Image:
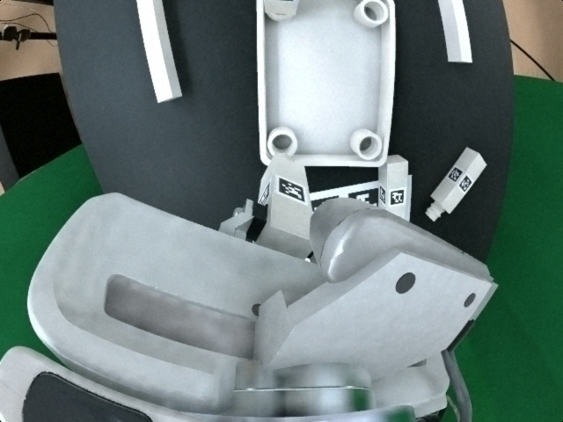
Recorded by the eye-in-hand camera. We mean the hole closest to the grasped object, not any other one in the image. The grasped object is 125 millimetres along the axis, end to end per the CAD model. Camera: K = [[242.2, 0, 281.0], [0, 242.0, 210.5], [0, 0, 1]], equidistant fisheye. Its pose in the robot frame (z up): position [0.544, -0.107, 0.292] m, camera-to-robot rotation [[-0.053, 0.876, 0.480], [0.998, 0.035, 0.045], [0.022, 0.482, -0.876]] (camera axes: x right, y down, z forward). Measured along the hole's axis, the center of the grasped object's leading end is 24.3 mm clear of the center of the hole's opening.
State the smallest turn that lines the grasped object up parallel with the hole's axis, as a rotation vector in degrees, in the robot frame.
[-1, -8, 0]
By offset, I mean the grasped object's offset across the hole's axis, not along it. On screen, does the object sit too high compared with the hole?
No
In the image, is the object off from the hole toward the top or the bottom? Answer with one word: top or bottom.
bottom
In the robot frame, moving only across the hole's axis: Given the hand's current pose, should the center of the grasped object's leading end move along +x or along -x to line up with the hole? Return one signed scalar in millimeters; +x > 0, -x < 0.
-11.6
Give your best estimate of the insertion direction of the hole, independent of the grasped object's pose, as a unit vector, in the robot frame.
[0.00, 0.00, -1.00]
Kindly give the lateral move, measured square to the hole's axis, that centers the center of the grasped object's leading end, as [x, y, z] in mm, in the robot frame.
[-11.6, 0.0, 0.0]
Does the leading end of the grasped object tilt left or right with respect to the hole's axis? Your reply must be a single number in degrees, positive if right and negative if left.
1
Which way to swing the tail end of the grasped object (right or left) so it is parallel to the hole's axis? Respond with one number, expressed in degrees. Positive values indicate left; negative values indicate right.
-1
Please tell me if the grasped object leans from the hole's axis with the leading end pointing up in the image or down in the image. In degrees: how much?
up, 7 deg
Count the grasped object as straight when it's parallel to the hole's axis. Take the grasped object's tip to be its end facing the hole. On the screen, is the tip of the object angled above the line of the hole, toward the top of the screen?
Yes
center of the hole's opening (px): (282, 145)
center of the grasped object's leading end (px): (282, 161)
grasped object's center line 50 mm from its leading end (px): (282, 186)
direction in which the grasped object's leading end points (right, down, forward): [0.00, -0.59, 0.81]
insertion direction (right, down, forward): [-0.02, -0.48, 0.88]
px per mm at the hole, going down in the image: 0.9
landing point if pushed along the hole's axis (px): (281, 155)
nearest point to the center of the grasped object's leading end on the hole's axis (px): (283, 150)
